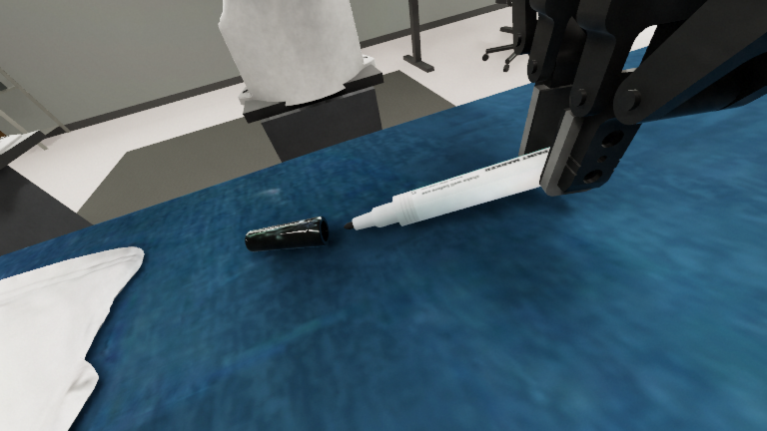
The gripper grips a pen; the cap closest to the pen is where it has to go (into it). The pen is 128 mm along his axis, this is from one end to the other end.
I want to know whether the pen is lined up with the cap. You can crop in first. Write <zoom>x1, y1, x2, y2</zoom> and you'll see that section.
<zoom>290, 190, 400, 300</zoom>
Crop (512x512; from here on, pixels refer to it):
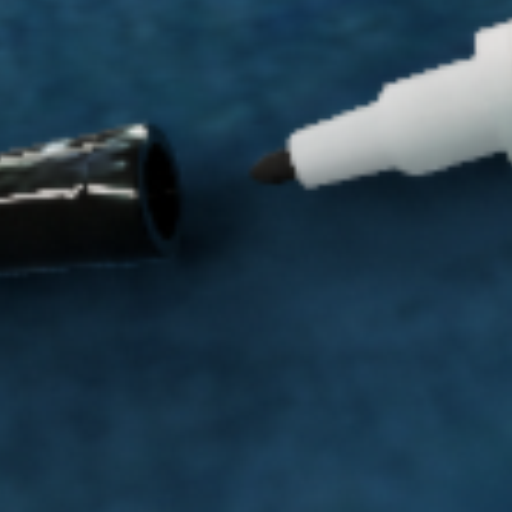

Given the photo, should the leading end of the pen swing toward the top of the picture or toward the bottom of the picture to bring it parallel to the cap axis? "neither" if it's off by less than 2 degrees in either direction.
up

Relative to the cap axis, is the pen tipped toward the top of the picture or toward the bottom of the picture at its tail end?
up

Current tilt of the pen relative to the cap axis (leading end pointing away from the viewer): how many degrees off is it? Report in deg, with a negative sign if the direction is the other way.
8

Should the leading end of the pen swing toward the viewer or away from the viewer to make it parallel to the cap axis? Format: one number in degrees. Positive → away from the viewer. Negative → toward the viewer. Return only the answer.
-8

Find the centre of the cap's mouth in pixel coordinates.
(161, 191)

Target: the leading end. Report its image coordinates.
(252, 175)

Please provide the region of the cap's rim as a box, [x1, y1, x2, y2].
[144, 142, 178, 239]

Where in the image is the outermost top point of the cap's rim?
(155, 142)

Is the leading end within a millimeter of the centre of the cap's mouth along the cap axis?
no

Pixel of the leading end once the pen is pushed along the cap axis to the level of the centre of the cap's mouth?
(169, 187)

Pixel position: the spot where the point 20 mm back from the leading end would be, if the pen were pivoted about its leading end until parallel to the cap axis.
(415, 151)

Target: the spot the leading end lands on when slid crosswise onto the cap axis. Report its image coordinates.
(246, 178)

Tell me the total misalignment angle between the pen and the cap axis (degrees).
11
